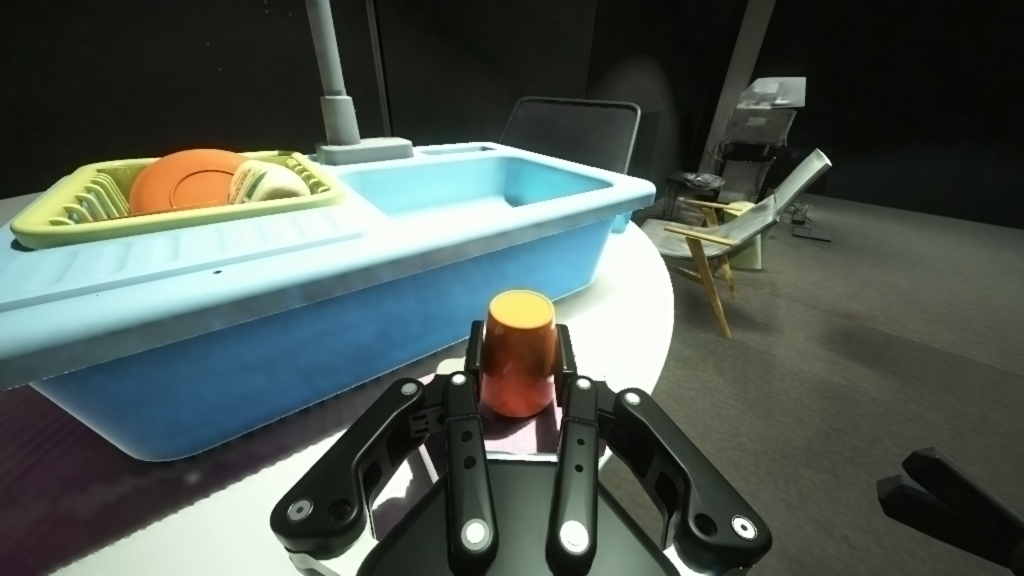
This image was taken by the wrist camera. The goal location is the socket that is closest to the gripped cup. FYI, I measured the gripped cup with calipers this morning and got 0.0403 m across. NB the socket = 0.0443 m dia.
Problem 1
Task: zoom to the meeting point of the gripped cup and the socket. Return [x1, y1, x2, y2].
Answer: [390, 250, 590, 450]
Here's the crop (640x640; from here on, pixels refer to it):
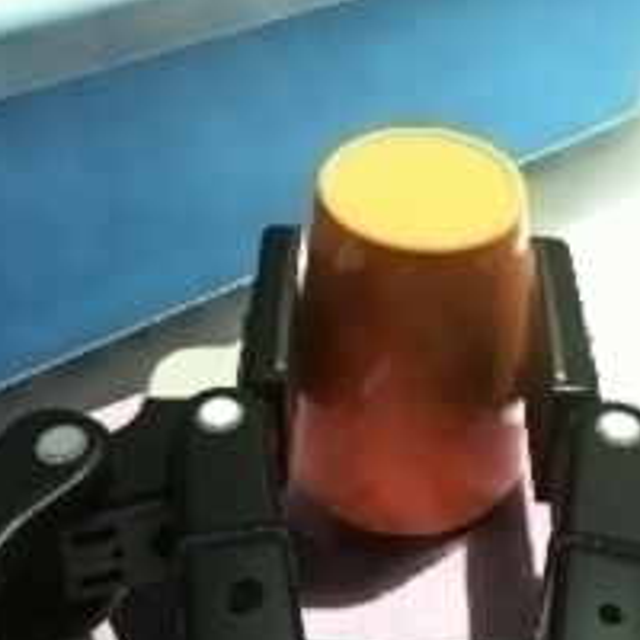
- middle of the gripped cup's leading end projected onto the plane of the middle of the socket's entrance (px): [403, 449]

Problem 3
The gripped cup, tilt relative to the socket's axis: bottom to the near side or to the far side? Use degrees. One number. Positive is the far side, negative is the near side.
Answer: 1
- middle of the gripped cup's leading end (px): [404, 436]
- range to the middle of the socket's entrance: 19.9 cm
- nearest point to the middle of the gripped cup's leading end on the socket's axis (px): [382, 434]
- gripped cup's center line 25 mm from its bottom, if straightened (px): [410, 324]
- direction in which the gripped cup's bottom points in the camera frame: [-0.04, 0.85, 0.53]

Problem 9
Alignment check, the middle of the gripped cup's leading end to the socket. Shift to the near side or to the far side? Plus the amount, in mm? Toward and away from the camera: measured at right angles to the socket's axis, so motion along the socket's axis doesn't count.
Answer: 0.1 mm to the far side
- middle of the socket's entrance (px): [381, 447]
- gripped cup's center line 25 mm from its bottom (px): [412, 326]
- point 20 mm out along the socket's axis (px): [385, 360]
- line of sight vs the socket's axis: 43°
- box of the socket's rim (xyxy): [252, 358, 509, 556]
